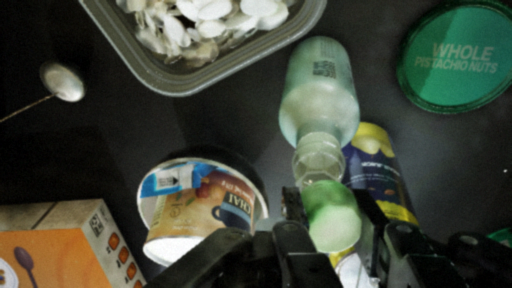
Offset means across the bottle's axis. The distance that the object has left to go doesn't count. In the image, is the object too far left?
No
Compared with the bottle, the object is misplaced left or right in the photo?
Right
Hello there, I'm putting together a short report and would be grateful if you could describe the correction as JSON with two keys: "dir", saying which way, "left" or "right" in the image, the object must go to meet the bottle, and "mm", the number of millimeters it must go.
{"dir": "left", "mm": 2.8}
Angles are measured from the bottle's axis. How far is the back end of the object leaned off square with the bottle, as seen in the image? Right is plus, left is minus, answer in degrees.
9.4°
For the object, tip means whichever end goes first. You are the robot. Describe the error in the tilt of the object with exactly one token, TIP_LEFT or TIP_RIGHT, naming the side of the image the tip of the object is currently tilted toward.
TIP_LEFT
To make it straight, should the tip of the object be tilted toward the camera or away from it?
The tip should be tilted 8.5° toward the camera.
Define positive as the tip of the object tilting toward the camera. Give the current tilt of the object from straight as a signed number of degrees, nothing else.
-8.5
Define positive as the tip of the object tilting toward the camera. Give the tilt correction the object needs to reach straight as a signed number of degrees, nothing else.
8.5
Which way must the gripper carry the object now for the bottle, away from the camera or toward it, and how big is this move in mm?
Toward the camera, 4.8 mm.
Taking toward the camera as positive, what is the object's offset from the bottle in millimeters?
-4.8 mm
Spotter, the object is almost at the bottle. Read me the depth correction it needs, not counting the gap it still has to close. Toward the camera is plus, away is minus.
+4.8 mm
